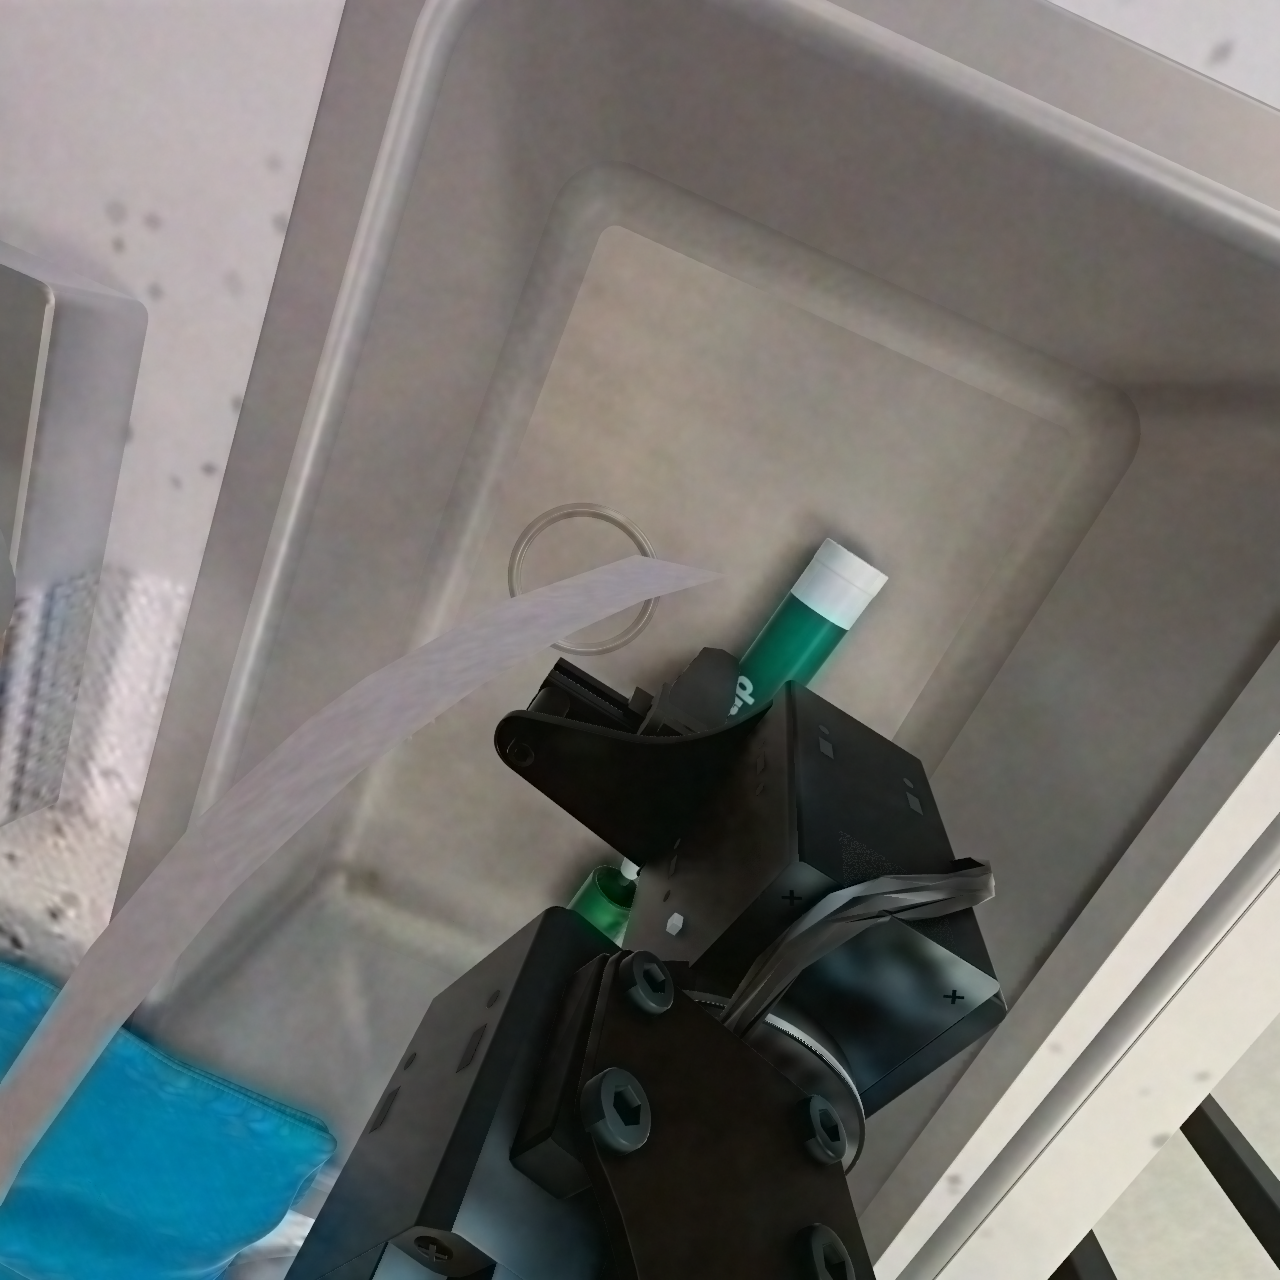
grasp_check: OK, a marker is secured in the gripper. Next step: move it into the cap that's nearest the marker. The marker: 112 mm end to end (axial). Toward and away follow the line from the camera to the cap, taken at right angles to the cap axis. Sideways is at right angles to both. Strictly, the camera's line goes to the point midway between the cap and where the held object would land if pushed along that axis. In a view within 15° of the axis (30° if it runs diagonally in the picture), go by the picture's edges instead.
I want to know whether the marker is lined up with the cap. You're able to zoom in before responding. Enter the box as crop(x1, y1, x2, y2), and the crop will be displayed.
crop(580, 820, 680, 920)
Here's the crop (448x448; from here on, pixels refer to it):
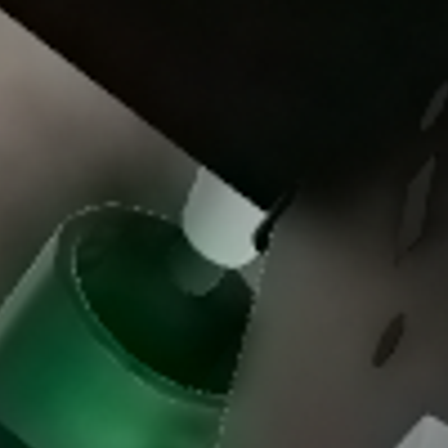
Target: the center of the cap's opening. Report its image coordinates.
[172, 302]
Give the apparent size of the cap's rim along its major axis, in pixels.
222 px
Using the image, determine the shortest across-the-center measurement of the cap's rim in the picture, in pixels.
122 px
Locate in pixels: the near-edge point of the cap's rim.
[134, 354]
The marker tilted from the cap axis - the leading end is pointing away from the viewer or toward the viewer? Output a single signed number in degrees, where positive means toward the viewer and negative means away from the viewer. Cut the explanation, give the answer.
0
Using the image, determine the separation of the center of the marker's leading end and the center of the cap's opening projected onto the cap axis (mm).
1 mm
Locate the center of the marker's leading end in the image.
[185, 278]
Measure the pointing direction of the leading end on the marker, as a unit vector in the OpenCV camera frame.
[-0.52, 0.81, 0.27]
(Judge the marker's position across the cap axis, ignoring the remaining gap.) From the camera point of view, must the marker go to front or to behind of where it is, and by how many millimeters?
To front, 2 mm
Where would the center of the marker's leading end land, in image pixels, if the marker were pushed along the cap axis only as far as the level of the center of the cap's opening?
[180, 285]
